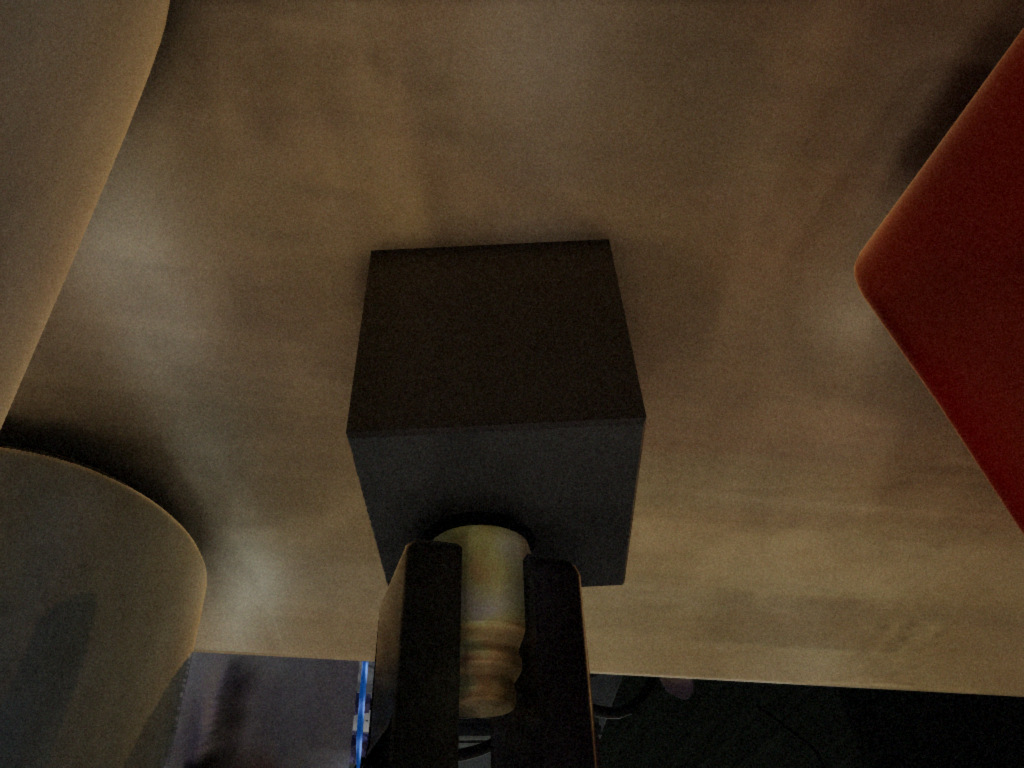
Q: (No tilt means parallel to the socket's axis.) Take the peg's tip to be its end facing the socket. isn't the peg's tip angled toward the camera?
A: yes
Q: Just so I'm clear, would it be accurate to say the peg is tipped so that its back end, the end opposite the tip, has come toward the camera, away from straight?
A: No
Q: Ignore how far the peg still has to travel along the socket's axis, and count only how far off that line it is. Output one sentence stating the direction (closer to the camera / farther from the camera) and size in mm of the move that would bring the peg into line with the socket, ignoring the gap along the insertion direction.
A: Move it 4.6 mm farther from the camera.
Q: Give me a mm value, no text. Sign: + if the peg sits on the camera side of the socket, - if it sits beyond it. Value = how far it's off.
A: 4.6
